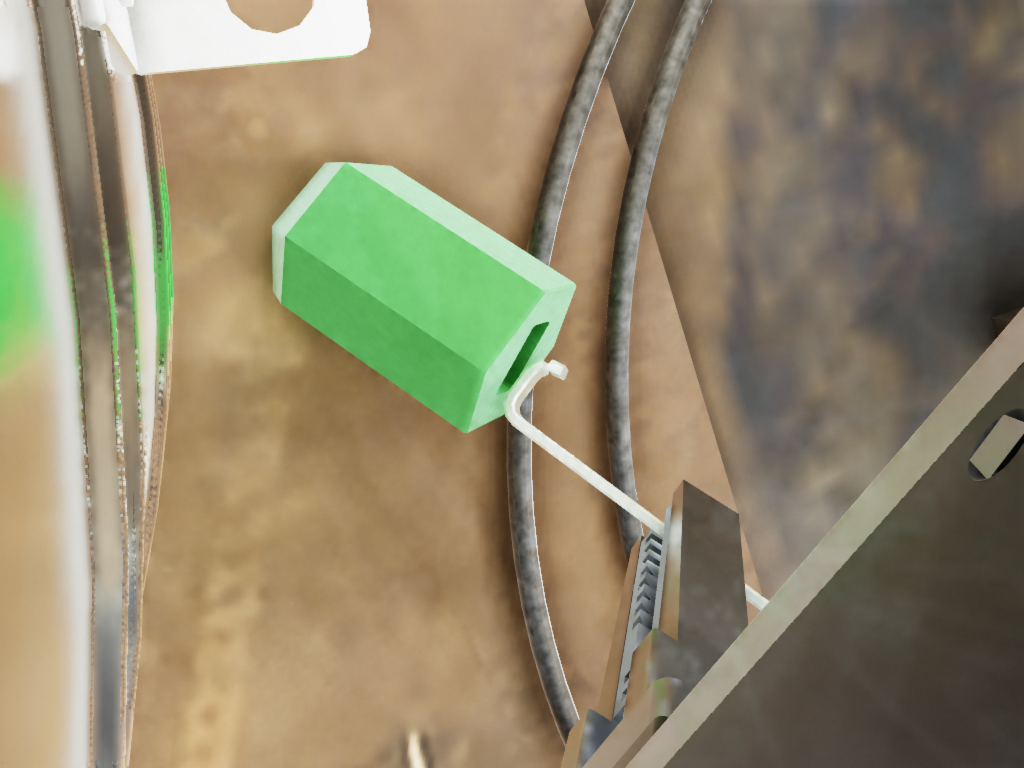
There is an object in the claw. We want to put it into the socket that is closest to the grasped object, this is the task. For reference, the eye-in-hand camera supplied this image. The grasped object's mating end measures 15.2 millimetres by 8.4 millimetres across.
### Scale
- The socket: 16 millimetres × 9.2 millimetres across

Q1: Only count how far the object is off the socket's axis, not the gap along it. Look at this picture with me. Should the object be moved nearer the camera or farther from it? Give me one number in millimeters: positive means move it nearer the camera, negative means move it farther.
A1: +4.8 mm

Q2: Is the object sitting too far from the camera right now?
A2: Yes

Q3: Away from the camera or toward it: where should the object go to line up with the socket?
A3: Toward it

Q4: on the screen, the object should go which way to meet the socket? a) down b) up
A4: b

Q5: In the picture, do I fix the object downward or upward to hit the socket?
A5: Fix it upward in the picture.

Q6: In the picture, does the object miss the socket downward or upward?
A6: It misses downward in the picture.

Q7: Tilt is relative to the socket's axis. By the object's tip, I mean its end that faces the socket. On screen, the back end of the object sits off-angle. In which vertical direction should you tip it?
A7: Up

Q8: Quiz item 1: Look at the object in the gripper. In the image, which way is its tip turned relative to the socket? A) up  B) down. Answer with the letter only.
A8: A

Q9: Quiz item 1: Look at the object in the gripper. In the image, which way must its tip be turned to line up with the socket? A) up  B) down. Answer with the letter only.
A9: B

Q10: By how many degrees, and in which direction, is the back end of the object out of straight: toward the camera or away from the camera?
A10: 3°, away from the camera

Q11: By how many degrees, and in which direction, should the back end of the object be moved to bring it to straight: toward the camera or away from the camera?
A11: 3°, toward the camera
